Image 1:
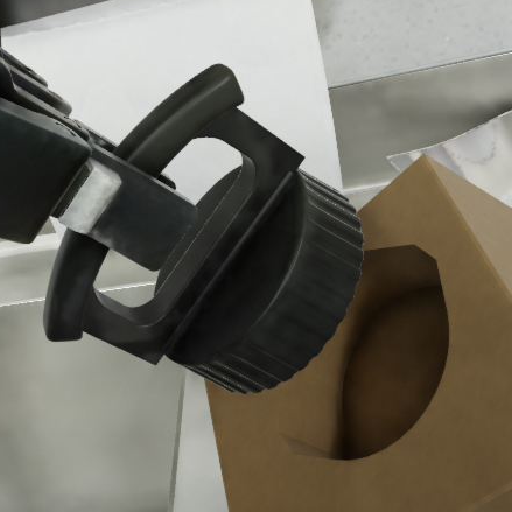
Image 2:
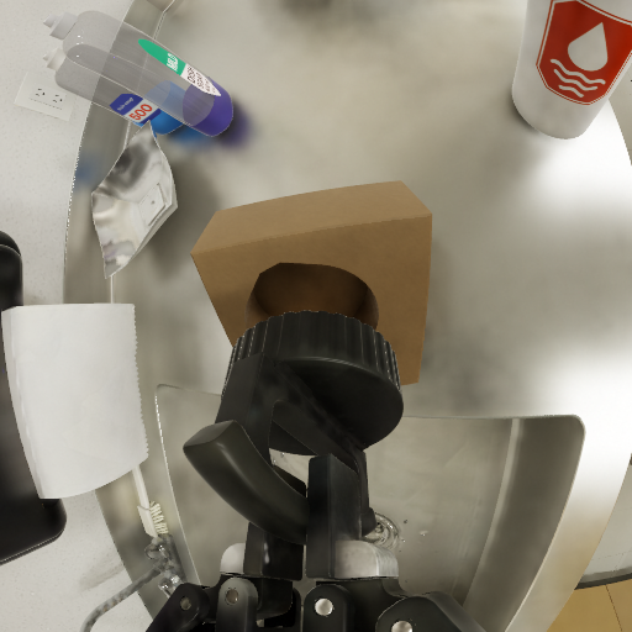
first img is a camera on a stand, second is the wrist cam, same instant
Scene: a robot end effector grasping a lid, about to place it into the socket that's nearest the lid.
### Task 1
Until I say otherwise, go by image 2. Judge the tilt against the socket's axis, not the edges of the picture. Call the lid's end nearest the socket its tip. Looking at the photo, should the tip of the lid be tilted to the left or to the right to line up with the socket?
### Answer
To the left.
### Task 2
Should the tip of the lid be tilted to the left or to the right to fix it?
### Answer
The tip should be tilted to the left.
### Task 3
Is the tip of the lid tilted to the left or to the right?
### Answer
The tip is tilted to the right.
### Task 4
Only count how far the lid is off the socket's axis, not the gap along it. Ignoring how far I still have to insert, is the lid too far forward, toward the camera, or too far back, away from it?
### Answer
It's too far forward.
